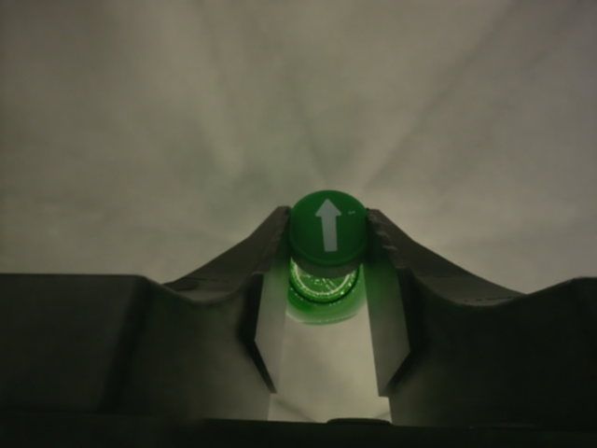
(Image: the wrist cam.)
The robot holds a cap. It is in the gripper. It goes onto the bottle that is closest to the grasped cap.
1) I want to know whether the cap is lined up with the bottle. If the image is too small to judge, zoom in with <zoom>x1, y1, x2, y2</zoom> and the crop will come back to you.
<zoom>220, 170, 430, 380</zoom>
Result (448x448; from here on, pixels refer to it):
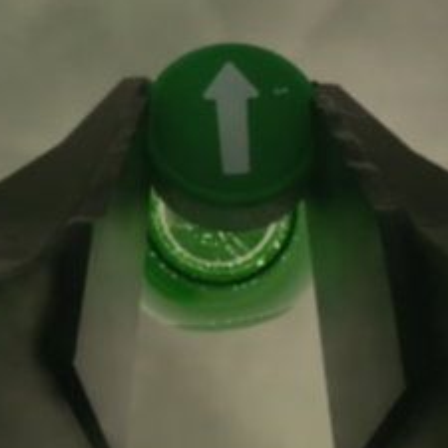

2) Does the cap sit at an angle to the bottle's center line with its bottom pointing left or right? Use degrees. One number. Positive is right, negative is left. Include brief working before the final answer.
Bottom at (230, 150)
10 mm back along its center line: (232, 124)
If it were straight, that would be at (232, 144)
The difference has a component of 0.3 px right
At about 6.24 px/mm, that's 0.3 / 6.24 = 0.0 mm
Its upper end leans asin(0.0 / 10) = 0° that way
Answer: 0

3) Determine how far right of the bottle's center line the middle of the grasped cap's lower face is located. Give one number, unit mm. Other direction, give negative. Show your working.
Bottom at (230, 150), bottle at (219, 203)
Gap along the axis ≈ 8.5 mm
Pushed straight on, it lands at (229, 156)
Its miss has a component of 10.8 px right
Scale that way ≈ 5.53 px/mm
Offset = 10.8 / 5.53 = 2.0 mm
Answer: 2.0

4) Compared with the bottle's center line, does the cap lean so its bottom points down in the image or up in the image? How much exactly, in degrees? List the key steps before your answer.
Bottom at (230, 150)
10 mm back along its center line: (232, 124)
If it were straight, that would be at (232, 144)
The difference has a component of 19.6 px up in the image
At about 6.17 px/mm, that's 19.6 / 6.17 = 3.2 mm
Its upper end leans asin(3.2 / 10) = 19° that way, so its bottom points down in the image
Answer: down, 19°

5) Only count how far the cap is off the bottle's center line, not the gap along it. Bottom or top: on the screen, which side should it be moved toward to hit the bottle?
bottom

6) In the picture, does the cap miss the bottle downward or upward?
It misses upward in the picture.

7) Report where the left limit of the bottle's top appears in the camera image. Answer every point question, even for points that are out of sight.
(150, 204)

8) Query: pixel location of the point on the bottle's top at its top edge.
(218, 135)

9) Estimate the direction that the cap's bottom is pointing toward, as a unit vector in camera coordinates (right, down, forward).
[0.04, 0.46, 0.89]
